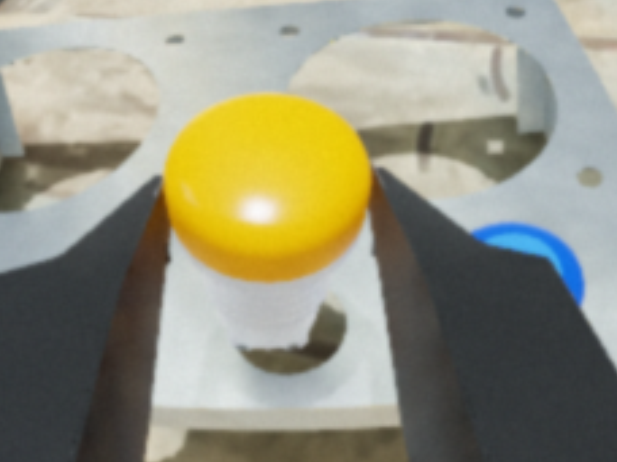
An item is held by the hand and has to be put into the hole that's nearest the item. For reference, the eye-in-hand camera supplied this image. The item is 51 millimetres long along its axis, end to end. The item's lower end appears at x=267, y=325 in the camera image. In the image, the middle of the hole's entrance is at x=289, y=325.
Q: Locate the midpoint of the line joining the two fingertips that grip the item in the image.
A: x=266, y=178
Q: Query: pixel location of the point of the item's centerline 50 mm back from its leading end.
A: x=267, y=152
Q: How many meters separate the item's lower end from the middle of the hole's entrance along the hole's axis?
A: 0.0022 m
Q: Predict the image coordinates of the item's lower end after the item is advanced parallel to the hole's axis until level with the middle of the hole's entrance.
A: x=268, y=331
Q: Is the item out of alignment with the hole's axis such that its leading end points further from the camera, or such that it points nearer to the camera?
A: Further
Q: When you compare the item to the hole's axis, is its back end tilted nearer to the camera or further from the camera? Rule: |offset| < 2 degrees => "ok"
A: Nearer
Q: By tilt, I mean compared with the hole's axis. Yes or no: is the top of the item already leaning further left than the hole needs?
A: no
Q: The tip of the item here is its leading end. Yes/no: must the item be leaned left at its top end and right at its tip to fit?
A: yes
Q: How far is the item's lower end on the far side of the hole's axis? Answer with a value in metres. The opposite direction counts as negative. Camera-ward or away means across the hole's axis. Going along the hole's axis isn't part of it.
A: -0.0003
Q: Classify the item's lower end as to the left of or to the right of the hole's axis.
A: Left
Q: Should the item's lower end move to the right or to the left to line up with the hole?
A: Right
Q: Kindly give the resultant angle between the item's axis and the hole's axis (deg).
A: 9.0 degrees
